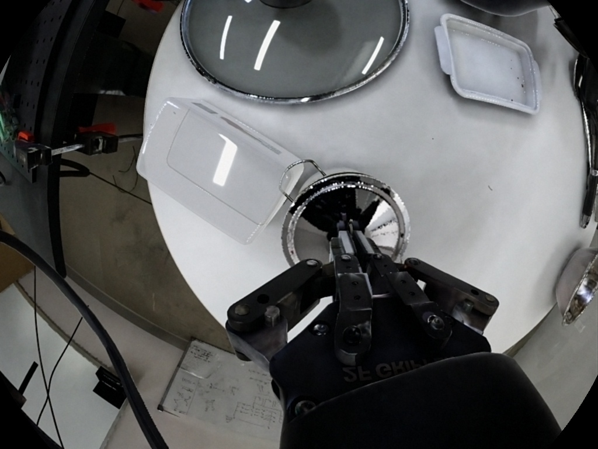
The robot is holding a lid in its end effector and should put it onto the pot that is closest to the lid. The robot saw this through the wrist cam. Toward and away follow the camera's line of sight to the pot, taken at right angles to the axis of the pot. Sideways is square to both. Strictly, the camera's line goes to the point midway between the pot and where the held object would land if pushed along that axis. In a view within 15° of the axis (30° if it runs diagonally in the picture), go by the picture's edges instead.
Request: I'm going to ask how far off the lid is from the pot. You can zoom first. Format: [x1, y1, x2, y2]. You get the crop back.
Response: [240, 140, 440, 340]
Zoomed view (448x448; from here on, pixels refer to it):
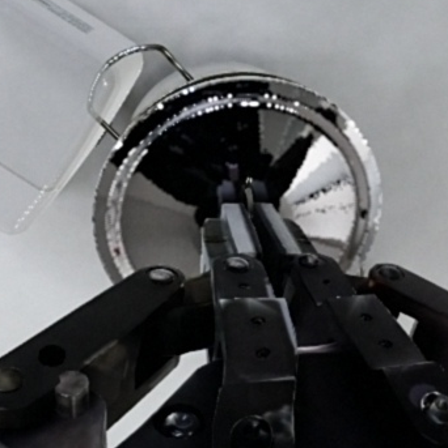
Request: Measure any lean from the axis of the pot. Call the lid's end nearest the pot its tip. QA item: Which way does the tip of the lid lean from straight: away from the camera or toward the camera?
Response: The tip leans 4.3° toward the camera.
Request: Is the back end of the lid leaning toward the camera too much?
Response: No
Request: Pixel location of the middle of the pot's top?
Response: (239, 213)
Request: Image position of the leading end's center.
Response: (241, 221)
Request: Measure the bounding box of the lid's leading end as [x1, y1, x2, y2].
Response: [92, 76, 379, 334]
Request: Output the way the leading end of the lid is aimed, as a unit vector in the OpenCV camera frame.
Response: [0.04, -0.42, 0.91]
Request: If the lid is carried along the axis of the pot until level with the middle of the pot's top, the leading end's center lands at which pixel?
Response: (239, 215)
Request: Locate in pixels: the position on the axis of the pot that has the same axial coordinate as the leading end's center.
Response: (241, 220)
